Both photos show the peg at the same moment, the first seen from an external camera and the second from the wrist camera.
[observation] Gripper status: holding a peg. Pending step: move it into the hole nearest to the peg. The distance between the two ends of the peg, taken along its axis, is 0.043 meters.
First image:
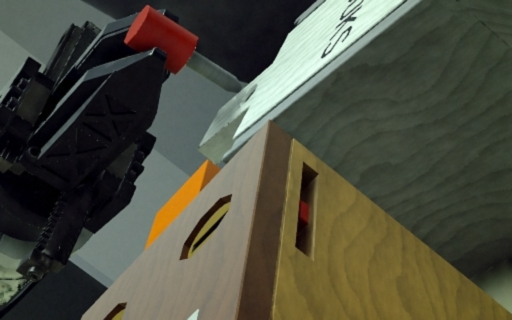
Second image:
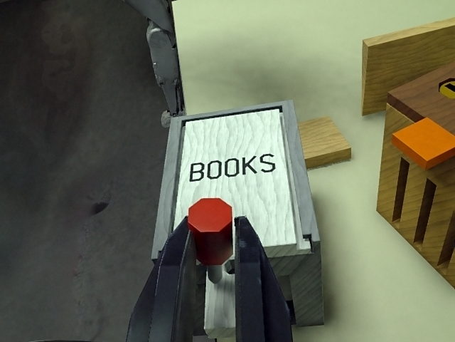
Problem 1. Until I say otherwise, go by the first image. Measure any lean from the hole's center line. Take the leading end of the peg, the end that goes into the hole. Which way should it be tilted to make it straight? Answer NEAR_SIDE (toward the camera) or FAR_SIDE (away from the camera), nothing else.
NEAR_SIDE
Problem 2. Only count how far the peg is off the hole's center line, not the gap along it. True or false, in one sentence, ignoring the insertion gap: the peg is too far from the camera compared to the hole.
True, it is too far from the camera.
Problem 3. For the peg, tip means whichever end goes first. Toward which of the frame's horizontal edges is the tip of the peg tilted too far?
Toward the top edge
